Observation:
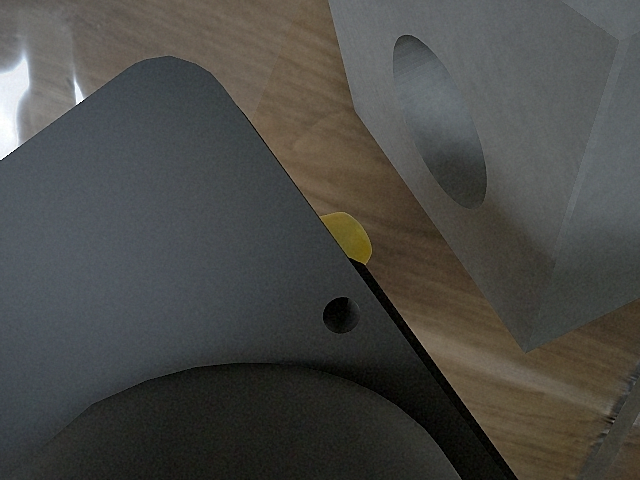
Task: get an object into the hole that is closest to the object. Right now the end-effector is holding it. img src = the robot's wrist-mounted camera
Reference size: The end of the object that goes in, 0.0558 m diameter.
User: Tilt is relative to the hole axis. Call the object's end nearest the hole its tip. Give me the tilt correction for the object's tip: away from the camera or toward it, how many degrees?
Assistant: Away from the camera, 4°

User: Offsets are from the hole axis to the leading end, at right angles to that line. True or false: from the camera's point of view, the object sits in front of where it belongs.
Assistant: True

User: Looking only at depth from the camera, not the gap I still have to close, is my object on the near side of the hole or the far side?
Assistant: It's on the near side.

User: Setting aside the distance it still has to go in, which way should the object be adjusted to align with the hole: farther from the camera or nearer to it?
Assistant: Farther

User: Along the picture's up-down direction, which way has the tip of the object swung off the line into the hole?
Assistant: Upward

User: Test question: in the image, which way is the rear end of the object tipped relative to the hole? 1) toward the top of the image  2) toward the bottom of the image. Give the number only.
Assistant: 2

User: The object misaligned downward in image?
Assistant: Yes
